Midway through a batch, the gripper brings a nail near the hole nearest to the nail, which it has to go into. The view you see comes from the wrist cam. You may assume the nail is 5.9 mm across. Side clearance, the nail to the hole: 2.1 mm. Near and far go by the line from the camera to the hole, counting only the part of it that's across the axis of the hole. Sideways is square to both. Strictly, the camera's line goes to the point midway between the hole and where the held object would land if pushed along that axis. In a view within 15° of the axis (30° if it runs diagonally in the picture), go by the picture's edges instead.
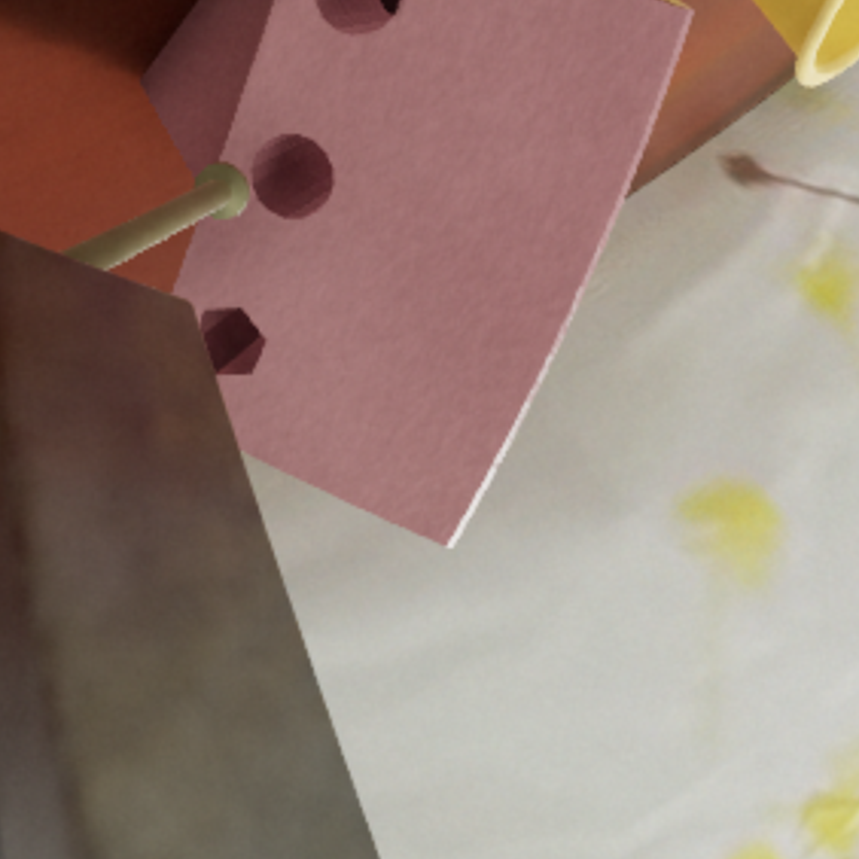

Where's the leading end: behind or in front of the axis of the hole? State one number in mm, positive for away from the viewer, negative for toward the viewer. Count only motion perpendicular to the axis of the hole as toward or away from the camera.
2.0

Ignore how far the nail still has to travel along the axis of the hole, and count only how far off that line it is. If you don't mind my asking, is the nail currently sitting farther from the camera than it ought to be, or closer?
farther

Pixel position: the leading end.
(223, 189)

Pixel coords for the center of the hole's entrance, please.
(291, 176)

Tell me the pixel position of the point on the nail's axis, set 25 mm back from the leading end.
(102, 251)

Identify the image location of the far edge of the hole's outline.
(255, 195)

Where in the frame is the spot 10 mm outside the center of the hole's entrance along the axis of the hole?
(260, 193)

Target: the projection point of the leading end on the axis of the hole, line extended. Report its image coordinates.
(248, 200)

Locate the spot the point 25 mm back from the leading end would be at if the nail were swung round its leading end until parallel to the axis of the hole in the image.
(103, 246)

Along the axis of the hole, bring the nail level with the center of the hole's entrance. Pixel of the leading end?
(268, 167)
